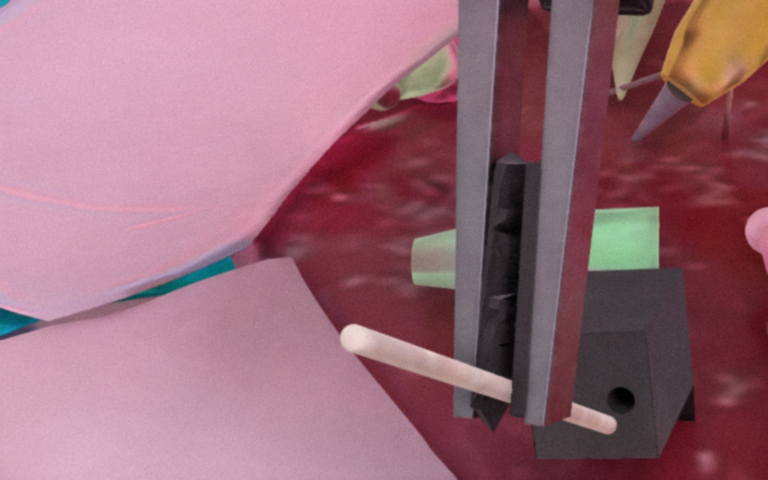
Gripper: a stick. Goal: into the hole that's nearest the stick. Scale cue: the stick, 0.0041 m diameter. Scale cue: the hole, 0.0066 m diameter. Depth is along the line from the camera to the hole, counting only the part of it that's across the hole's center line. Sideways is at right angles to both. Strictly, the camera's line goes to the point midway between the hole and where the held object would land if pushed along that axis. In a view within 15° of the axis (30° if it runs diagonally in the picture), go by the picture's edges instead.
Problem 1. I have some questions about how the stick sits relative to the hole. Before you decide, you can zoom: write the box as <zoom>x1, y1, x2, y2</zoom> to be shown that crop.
<zoom>550, 340, 690, 480</zoom>
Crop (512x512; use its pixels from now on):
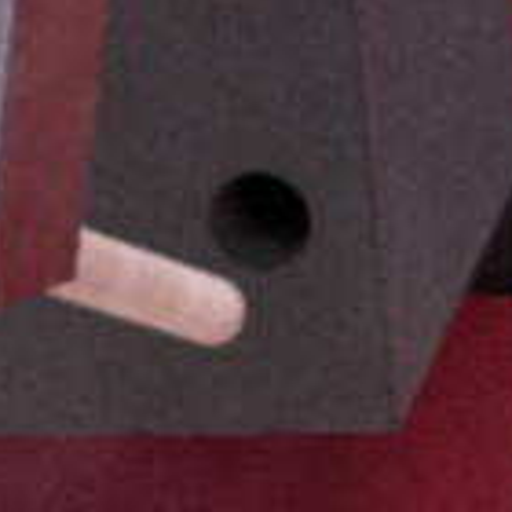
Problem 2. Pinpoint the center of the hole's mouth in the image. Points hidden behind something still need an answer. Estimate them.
(259, 221)
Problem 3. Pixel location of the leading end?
(213, 311)
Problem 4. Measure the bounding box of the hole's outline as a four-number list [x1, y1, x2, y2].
[207, 172, 310, 270]
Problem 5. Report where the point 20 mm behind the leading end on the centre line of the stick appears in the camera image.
(142, 287)
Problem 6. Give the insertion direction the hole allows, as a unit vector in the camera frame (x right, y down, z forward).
[0.30, -0.28, 0.91]
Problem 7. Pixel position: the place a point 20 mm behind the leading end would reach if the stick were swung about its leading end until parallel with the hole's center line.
(145, 433)
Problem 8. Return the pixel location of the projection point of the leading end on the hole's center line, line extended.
(211, 307)
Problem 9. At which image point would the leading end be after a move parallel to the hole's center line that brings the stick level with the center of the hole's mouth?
(261, 225)
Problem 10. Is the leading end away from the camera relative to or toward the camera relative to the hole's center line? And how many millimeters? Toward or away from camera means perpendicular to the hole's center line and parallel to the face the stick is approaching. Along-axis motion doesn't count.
Away, 0.2 mm
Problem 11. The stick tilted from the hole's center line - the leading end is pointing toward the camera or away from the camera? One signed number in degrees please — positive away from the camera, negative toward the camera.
22
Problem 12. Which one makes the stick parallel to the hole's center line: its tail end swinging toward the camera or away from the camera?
Away
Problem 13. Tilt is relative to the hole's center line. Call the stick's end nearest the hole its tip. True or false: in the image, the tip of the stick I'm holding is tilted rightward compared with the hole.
True
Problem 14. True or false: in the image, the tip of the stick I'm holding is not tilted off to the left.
True
